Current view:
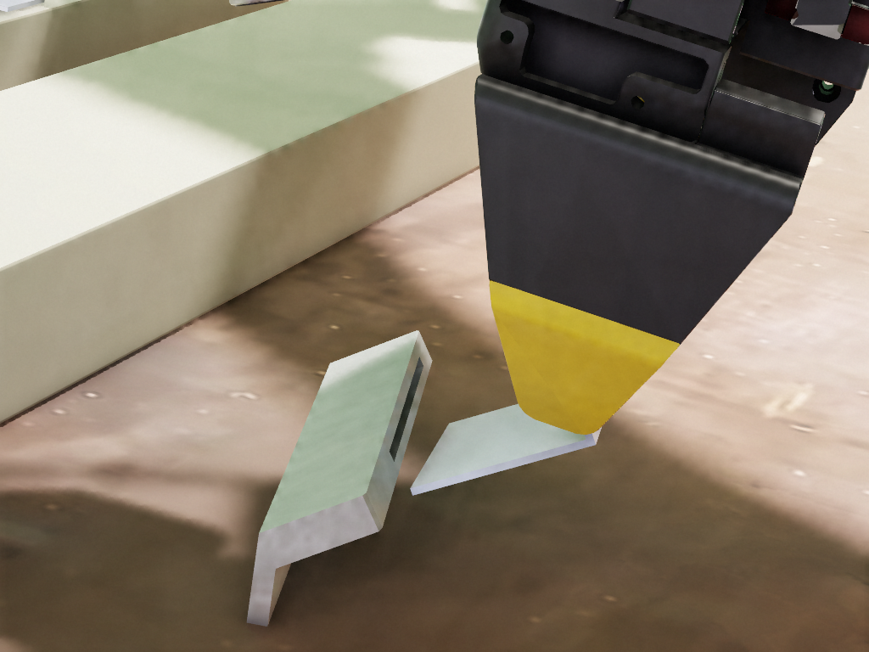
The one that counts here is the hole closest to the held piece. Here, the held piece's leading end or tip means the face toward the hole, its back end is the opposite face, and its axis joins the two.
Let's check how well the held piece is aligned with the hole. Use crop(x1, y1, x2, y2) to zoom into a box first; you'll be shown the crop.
crop(270, 292, 630, 652)
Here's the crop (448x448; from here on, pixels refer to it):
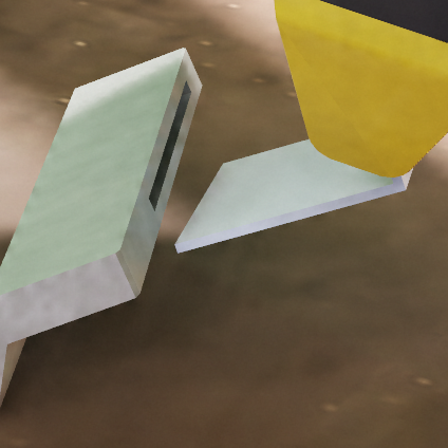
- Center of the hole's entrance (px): (171,142)
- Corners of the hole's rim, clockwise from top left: (186,80), (191,92), (154,211), (148,198)
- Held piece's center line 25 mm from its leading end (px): (344,164)
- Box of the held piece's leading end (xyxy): [174, 163, 225, 253]
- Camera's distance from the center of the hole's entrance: 51.0 cm
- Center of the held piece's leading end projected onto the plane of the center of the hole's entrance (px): (191,209)
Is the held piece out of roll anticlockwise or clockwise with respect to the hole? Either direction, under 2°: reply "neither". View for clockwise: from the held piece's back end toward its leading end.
Clockwise
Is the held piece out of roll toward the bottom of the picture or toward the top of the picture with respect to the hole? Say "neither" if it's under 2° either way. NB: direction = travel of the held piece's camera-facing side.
Up
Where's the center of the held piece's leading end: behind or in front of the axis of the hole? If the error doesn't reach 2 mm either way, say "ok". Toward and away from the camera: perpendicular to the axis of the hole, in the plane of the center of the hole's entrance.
In front
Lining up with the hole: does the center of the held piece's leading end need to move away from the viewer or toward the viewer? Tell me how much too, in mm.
Away, 3.0 mm
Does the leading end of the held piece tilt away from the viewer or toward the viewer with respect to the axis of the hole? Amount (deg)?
Toward, 1°
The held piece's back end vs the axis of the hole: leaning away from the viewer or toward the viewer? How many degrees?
Away, 1°
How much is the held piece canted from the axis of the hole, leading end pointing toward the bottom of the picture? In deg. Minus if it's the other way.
-4
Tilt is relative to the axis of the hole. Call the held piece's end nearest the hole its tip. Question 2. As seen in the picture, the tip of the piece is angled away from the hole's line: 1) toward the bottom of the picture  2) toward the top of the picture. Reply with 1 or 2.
2
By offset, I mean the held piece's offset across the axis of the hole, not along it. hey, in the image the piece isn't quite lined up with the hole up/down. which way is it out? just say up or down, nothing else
down
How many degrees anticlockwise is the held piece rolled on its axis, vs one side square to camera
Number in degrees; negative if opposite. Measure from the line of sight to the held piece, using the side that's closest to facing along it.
11
